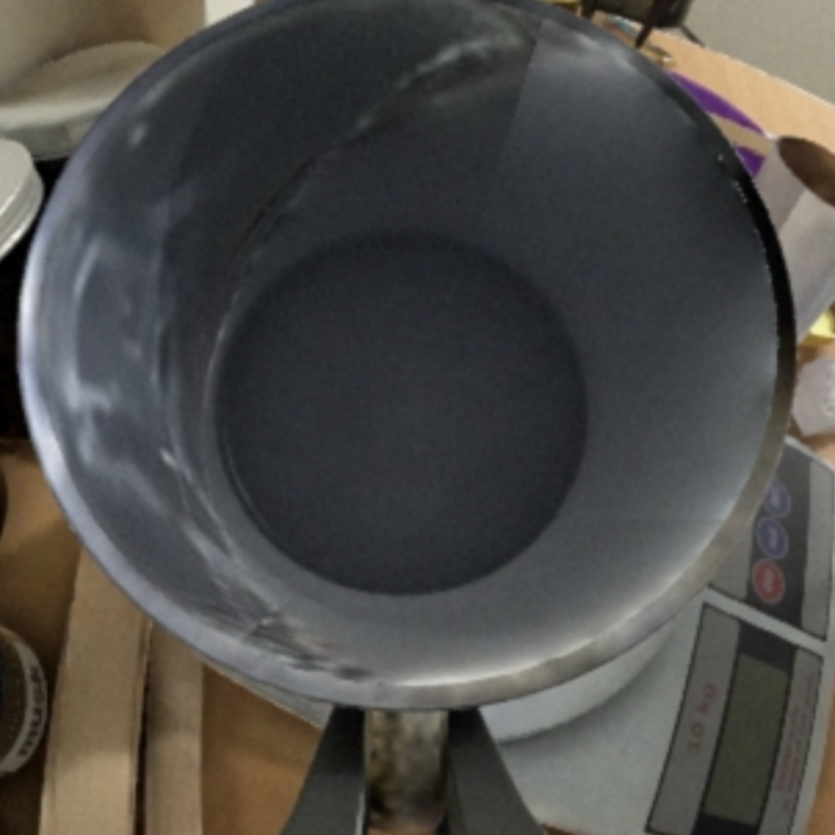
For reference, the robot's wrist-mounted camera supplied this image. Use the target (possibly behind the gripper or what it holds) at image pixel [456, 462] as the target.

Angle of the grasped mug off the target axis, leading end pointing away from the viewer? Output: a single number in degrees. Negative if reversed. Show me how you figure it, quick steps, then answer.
If it were straight, the grasped mug would be seen about 33° from end-on
It's seen about 11° from end-on
Its rear end leans 33 - 11 = 22° toward the viewer, so its leading end points away from the viewer
Final answer: +22
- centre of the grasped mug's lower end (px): (401,407)
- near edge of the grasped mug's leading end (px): (367,583)
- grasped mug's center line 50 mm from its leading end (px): (407,348)
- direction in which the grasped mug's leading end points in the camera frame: [-0.01, 0.11, 0.99]
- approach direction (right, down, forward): [-0.04, 0.48, 0.88]
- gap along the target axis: 27.3 mm
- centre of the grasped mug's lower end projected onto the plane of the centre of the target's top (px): (397,459)
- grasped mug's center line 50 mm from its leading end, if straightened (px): (413,257)
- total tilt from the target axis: 22°
